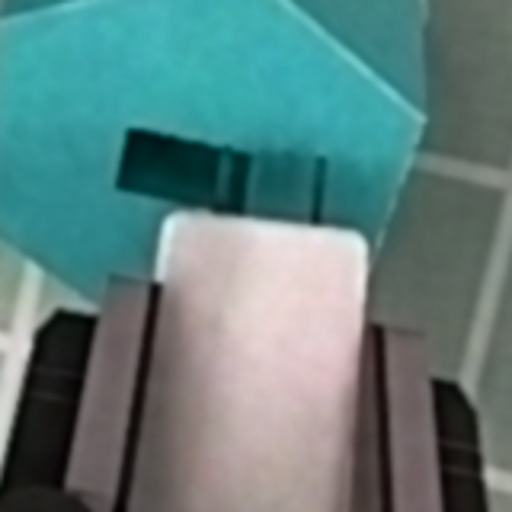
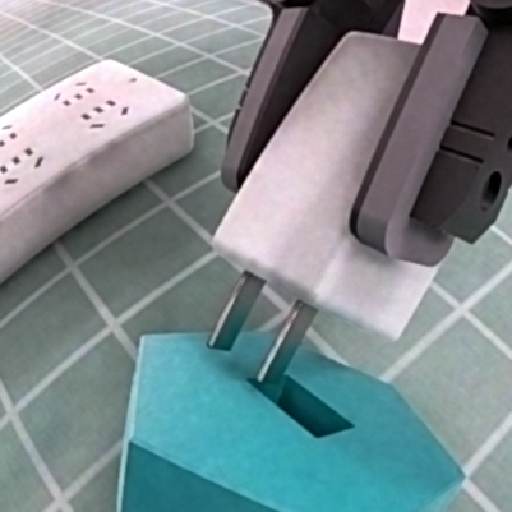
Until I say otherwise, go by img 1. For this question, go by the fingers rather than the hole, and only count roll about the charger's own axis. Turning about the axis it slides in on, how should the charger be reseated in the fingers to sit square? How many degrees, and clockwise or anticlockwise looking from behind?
7 degrees clockwise

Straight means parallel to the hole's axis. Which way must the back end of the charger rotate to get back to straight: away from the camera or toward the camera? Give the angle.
Toward the camera, 14°

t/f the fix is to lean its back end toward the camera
true

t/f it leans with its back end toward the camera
false

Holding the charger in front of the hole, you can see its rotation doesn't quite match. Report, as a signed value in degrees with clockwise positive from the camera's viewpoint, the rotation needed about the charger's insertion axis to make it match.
+8 degrees

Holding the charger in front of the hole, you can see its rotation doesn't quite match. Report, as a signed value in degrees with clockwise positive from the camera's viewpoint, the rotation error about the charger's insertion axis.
-8 degrees

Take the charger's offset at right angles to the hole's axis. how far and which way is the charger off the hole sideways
11.4 mm right

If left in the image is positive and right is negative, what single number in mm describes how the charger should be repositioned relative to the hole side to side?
+11.4 mm

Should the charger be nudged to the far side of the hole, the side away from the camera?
Yes

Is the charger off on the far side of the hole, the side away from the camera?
No

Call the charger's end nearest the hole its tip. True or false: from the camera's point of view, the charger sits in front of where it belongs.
True
